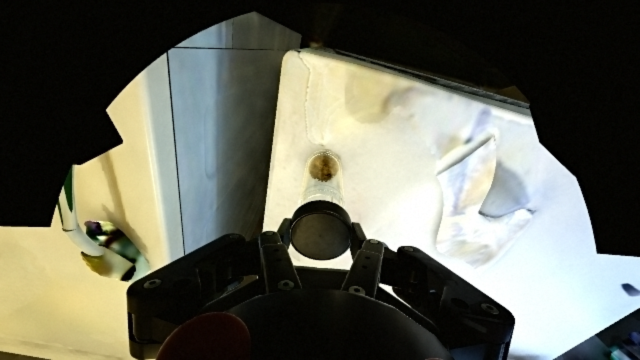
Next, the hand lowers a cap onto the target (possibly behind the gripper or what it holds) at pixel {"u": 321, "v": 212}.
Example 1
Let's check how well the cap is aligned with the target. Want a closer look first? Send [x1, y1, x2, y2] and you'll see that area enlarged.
[230, 140, 370, 280]
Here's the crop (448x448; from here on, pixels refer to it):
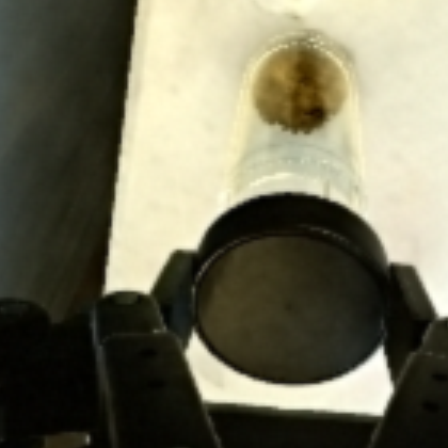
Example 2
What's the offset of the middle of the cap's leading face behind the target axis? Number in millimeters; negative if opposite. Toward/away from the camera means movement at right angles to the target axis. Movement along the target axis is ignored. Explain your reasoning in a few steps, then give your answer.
Leading end at (291, 274), target at (291, 232)
Gap along the axis ≈ 31.7 mm
Pushed straight on, it lands at (297, 202)
Its miss has a component of 30.7 px toward the viewer
Scale that way ≈ 2.69 px/mm
Offset = 30.7 / 2.69 = 11.4 mm
=> -11.4
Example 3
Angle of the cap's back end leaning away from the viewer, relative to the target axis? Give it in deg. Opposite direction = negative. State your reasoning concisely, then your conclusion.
Leading end at (291, 274)
10 mm back along its center line: (290, 300)
If it were straight, that would be at (289, 301)
The difference has a component of 1.7 px toward the viewer
At about 3.06 px/mm, that's 1.7 / 3.06 = 0.6 mm
Its back end leans asin(0.6 / 10) = 3° that way, so its leading end points away from the viewer
=> -3
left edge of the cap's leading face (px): (194, 266)
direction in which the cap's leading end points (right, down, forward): [0.04, -0.45, 0.89]
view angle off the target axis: 38°
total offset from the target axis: 11.4 mm
